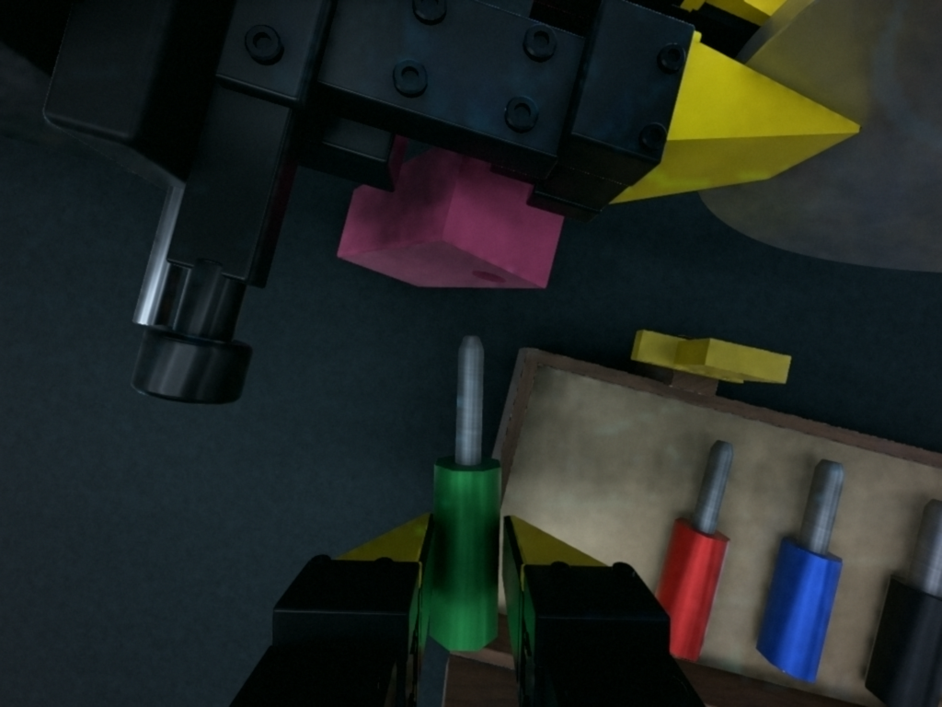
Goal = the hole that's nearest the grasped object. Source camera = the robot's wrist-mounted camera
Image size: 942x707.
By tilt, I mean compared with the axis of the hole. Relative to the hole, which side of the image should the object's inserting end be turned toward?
Right
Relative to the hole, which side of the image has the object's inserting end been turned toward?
Left
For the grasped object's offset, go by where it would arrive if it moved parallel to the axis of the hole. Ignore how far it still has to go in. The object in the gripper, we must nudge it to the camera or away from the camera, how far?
Away from the camera, 2.6 mm.
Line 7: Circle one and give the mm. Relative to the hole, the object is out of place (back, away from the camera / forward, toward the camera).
Forward, toward the camera, 2.6 mm
